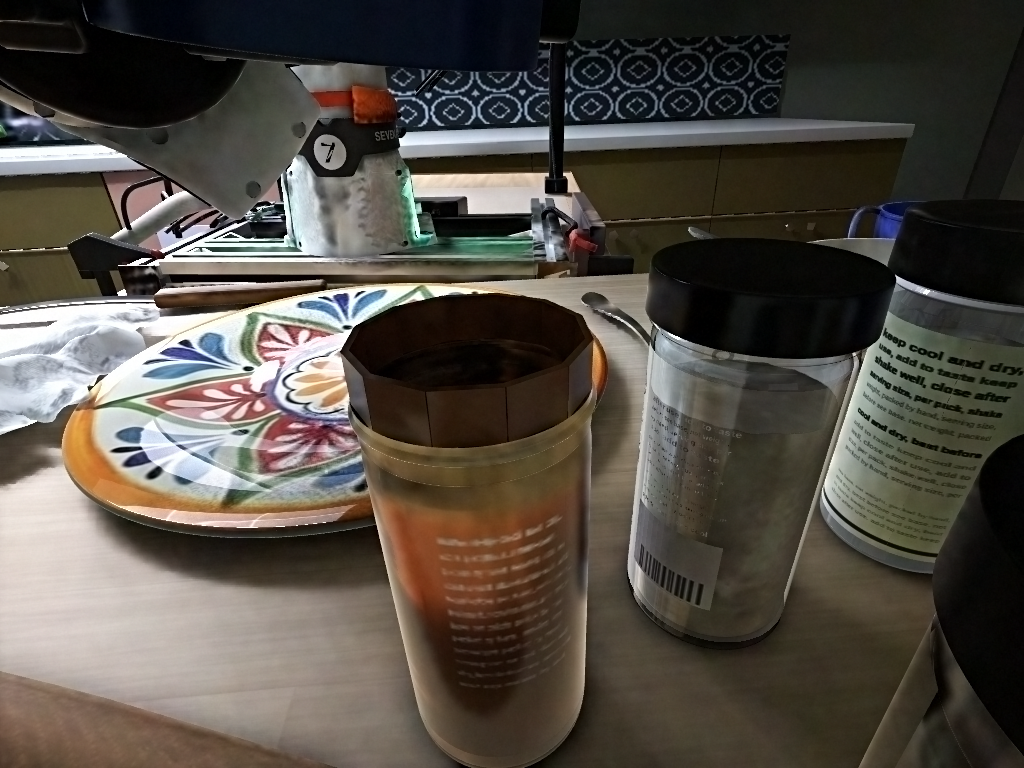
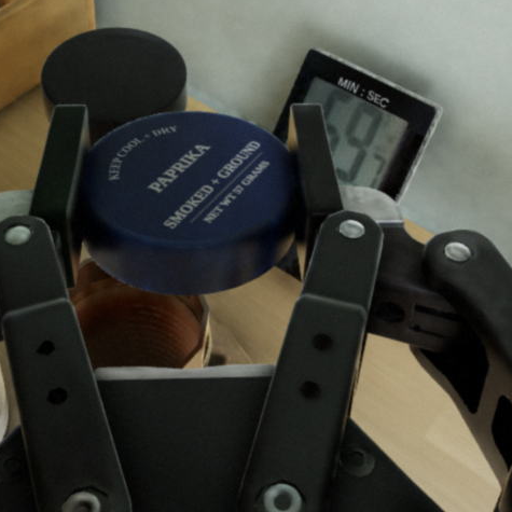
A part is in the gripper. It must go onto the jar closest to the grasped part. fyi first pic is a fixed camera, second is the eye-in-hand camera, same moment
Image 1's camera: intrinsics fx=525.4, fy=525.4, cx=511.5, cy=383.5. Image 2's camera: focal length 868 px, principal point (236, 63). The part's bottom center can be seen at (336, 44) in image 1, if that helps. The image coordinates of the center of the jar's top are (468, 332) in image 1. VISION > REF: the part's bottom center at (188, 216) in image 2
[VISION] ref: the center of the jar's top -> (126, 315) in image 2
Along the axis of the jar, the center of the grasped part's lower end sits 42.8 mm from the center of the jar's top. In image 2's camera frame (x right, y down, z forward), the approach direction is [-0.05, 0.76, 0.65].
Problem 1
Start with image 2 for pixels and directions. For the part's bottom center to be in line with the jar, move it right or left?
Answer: left
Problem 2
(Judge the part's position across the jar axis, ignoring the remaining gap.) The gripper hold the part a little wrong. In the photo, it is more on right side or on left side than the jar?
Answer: Right side
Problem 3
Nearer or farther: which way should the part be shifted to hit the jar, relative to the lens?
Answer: Farther
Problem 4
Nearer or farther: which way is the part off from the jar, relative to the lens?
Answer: Nearer
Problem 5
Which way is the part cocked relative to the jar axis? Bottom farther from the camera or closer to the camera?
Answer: closer
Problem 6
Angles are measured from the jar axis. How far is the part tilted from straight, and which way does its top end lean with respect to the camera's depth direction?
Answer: 10 degrees, top end away from the camera
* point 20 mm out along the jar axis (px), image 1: (459, 216)
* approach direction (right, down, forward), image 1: [0.03, 0.88, 0.47]
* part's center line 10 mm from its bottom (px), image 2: (188, 182)
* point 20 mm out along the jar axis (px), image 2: (124, 269)
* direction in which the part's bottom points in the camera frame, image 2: [-0.02, 0.86, 0.51]
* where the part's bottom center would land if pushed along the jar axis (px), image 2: (185, 321)
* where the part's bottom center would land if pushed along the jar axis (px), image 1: (386, 356)
